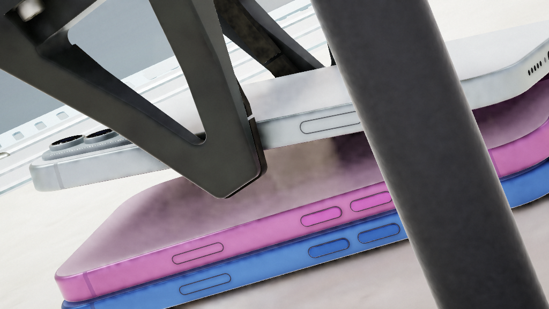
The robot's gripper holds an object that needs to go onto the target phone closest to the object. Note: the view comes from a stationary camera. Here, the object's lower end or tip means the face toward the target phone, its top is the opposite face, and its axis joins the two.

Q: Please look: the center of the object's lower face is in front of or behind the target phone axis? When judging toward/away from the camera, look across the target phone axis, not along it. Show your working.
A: Lower end at (304, 119), target phone at (313, 165)
Gap along the axis ≈ 11.7 mm
Pushed straight on, it lands at (320, 157)
Its miss has a component of 4.4 px away from the viewer
Scale that way ≈ 0.85 px/mm
Offset = 4.4 / 0.85 = 5.2 mm
Answer: Behind
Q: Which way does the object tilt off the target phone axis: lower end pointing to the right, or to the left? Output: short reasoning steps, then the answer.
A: Lower end at (304, 119)
10 mm back along its center line: (295, 84)
If it were straight, that would be at (290, 86)
The difference has a component of 4.5 px to the right
At about 3.65 px/mm, that's 4.5 / 3.65 = 1.2 mm
Its top leans asin(1.2 / 10) = 7° that way, so its lower end points to the left
Answer: Left
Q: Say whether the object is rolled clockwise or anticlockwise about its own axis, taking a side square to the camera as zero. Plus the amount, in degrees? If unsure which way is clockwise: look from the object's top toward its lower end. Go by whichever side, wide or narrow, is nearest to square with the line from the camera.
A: 26° clockwise
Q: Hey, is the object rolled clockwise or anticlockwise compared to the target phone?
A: Clockwise
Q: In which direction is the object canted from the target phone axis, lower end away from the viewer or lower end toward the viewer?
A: Toward
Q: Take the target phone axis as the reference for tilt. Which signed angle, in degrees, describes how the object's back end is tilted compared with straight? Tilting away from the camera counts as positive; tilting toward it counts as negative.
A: +3°
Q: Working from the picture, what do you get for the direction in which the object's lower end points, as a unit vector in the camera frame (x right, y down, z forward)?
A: [0.27, 0.95, 0.17]
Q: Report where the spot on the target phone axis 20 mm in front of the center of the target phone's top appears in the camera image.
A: (286, 99)
